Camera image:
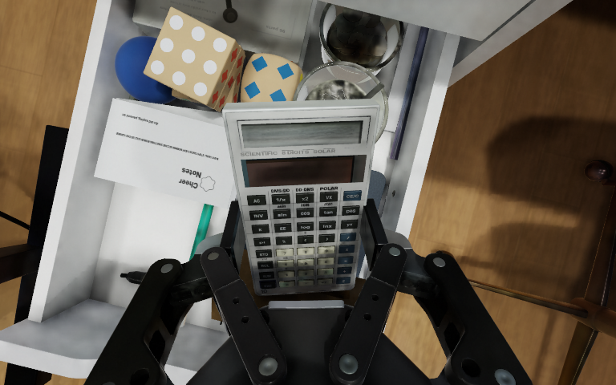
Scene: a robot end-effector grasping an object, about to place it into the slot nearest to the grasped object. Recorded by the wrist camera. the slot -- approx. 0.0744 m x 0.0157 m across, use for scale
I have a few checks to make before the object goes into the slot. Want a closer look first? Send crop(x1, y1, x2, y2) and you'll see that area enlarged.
crop(160, 10, 530, 380)
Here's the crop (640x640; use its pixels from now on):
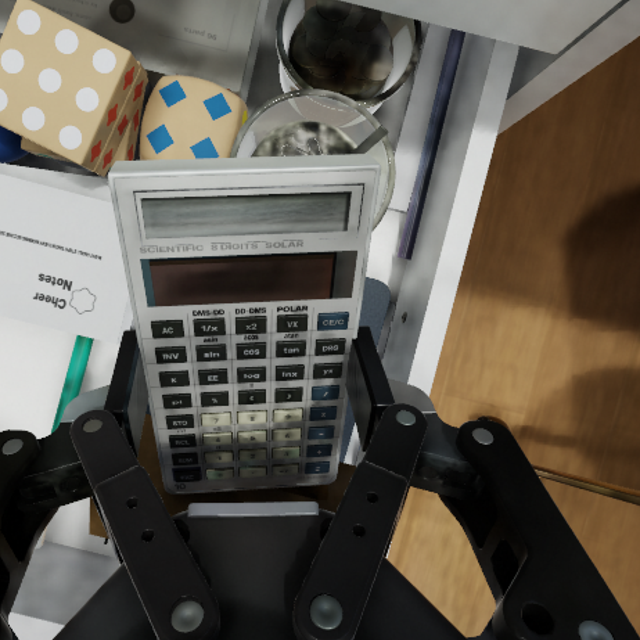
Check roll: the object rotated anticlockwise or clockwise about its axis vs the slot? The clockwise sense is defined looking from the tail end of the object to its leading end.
Anticlockwise
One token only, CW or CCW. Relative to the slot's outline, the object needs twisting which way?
CW
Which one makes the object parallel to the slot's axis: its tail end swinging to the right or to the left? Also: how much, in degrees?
11 degrees right
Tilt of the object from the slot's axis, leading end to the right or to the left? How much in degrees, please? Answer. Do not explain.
11 degrees right
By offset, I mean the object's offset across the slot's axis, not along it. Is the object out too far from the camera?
No
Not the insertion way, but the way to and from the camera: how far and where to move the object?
11 mm farther from the camera
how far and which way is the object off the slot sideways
3 mm right
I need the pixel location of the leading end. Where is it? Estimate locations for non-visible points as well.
x=250, y=479
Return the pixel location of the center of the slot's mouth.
x=247, y=467
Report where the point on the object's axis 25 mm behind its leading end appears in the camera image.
x=250, y=439
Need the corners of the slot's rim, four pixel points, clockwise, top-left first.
x=171, y=433, x=328, y=472, x=327, y=502, x=161, y=461
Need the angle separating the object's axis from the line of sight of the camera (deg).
36
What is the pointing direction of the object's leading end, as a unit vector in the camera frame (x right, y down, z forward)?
[0.01, 0.81, 0.59]
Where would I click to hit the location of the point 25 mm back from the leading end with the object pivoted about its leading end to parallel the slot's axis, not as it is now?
x=262, y=440
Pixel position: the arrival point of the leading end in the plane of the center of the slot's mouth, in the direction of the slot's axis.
x=247, y=489
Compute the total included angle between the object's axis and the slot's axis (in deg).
12
